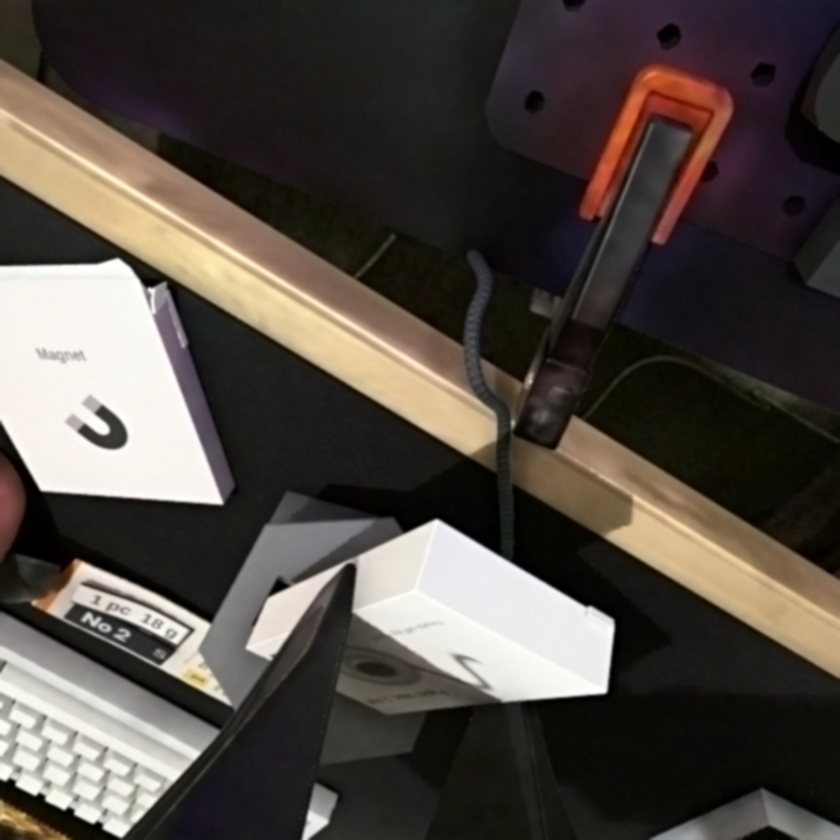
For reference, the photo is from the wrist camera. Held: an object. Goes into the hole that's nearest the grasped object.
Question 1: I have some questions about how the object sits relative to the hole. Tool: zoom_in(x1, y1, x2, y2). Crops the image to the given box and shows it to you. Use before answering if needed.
zoom_in(90, 390, 540, 840)
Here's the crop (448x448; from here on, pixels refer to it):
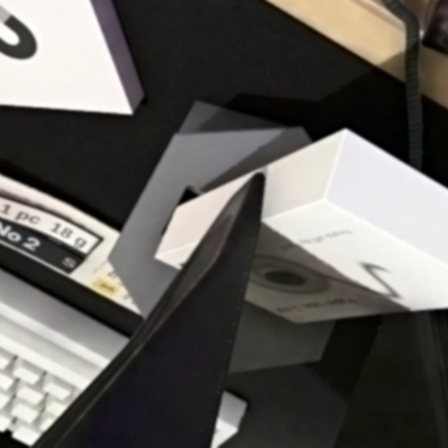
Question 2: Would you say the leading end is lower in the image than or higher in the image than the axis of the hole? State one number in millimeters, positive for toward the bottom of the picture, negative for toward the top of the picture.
+5.9
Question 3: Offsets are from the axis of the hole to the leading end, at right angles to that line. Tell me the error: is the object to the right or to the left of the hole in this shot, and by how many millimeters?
To the left, 3.6 millimeters
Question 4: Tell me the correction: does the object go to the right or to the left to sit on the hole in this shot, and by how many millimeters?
To the right, 3.6 millimeters
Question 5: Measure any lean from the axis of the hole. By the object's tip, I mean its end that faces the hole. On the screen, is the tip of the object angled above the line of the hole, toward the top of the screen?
No
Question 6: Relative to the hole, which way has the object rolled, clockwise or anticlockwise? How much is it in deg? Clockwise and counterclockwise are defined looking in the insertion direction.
2° anticlockwise
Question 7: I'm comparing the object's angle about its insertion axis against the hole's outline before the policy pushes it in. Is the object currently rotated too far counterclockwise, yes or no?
Yes.
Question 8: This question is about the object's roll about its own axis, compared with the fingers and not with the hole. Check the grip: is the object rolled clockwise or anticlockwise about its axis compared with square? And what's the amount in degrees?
2° anticlockwise
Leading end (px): [237, 266]
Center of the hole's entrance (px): [246, 244]
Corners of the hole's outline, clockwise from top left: [187, 184], [328, 254], [306, 305], [160, 234]
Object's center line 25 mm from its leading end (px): [279, 255]
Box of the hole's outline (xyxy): [160, 184, 328, 305]
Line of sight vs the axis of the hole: 8°
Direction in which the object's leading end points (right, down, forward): [-0.55, 0.38, 0.75]
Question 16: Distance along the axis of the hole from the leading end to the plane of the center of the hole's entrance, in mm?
Hard to tell from nearly end-on: roughly 0 to 19 mm. A side view would settle it.
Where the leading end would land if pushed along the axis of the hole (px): [234, 265]
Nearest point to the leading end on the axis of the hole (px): [250, 245]
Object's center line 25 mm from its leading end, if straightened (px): [249, 272]
